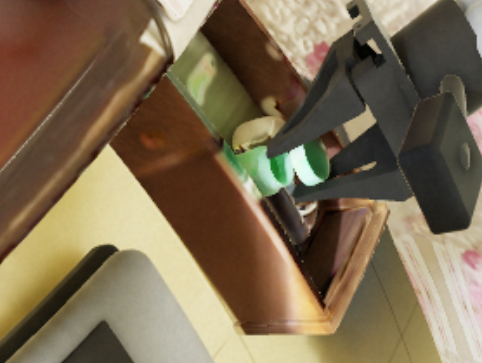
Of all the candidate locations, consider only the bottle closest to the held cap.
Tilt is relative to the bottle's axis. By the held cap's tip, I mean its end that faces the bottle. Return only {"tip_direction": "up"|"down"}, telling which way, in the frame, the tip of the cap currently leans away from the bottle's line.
{"tip_direction": "down"}
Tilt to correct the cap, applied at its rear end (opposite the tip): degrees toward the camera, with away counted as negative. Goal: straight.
8°
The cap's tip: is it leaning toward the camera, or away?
toward
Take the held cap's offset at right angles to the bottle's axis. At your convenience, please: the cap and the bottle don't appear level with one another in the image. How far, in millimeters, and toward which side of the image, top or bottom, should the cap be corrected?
Toward the top, 1.5 mm
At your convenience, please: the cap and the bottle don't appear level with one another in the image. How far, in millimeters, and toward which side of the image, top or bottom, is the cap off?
Toward the bottom, 1.5 mm
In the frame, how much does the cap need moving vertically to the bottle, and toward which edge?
1.5 mm, toward the top edge
